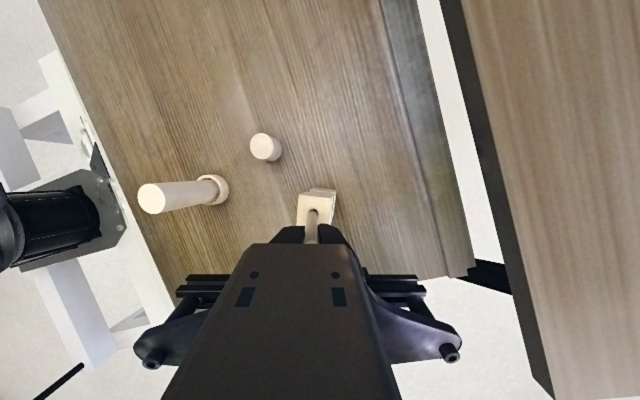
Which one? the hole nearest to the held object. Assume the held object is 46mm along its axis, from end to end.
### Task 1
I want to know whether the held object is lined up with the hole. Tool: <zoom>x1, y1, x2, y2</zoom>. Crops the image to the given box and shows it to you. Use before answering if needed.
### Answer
<zoom>250, 170, 350, 270</zoom>
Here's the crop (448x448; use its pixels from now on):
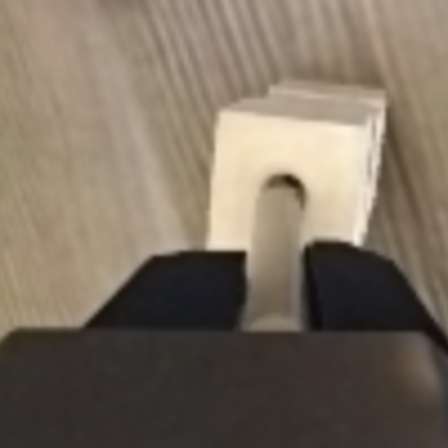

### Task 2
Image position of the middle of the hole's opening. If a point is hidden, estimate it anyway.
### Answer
[283, 197]

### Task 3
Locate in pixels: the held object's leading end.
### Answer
[276, 208]

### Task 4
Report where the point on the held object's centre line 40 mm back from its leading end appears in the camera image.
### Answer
[274, 320]

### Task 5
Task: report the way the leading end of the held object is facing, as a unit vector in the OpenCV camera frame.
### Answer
[-0.03, -0.29, 0.96]

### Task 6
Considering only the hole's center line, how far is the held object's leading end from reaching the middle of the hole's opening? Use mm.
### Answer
Can't tell exactly from this far: about 0 to 17 mm. A closer look would settle it.

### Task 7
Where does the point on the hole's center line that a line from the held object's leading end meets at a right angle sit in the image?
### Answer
[273, 211]

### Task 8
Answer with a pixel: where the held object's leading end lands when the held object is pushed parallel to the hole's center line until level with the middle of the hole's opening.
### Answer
[285, 194]

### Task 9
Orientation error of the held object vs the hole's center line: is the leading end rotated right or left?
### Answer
left

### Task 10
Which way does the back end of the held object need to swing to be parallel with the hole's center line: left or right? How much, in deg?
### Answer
left, 9°

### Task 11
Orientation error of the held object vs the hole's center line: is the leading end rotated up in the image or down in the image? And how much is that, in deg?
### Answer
up, 8°

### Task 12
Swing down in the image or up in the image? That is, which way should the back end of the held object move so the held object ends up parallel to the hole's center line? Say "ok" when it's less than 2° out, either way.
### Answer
up
